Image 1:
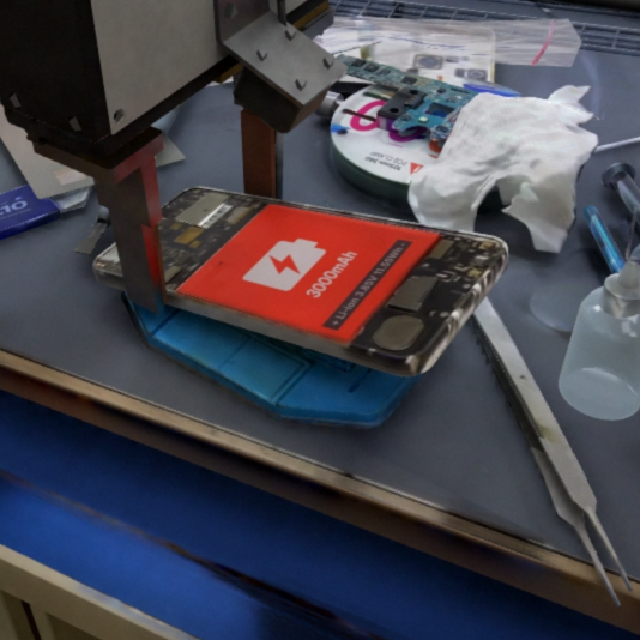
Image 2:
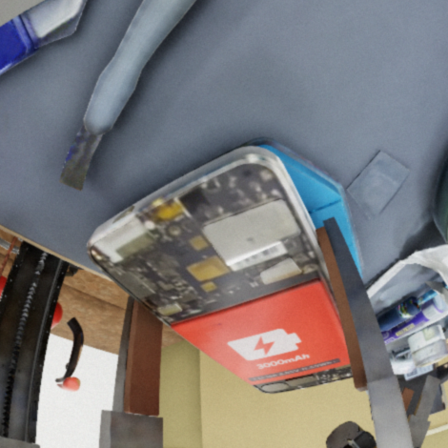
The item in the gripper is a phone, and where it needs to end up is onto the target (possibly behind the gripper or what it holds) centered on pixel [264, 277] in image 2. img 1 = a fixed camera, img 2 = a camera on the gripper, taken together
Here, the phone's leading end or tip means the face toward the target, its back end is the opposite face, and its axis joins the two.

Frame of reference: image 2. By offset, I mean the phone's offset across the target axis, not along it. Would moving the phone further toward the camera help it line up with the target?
Yes
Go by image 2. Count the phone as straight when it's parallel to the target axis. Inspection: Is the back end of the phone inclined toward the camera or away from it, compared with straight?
The back end is inclined 11.2° toward the camera.
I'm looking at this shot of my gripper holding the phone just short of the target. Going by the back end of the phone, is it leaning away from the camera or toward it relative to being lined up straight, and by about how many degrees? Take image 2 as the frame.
Toward the camera, 11.2°
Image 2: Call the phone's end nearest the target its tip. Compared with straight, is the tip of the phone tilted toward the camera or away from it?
The tip is tilted 11.2° away from the camera.
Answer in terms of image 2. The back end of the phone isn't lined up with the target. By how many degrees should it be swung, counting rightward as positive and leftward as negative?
+4.8°
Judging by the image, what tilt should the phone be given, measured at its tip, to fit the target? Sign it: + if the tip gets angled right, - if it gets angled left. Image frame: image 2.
-4.8°
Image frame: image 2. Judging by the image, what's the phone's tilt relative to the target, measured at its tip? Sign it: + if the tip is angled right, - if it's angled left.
4.8°
